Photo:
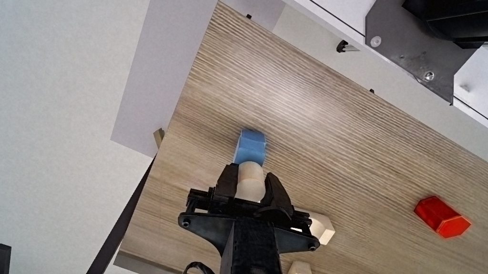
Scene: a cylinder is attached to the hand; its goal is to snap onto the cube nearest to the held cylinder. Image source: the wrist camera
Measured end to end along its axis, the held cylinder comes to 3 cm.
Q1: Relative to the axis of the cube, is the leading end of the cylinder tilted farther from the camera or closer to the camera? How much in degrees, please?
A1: 2 degrees closer
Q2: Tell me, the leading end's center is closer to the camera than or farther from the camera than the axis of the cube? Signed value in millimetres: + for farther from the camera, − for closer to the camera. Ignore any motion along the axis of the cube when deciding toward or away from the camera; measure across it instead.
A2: +10.9
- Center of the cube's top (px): (248, 162)
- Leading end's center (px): (249, 172)
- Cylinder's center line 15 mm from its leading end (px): (249, 181)
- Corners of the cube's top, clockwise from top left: (238, 147), (266, 154), (258, 177), (231, 170)
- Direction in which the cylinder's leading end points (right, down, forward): [0.00, -0.42, 0.91]
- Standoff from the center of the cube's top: 1.8 mm
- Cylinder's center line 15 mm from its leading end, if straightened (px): (249, 181)
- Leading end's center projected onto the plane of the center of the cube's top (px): (249, 171)
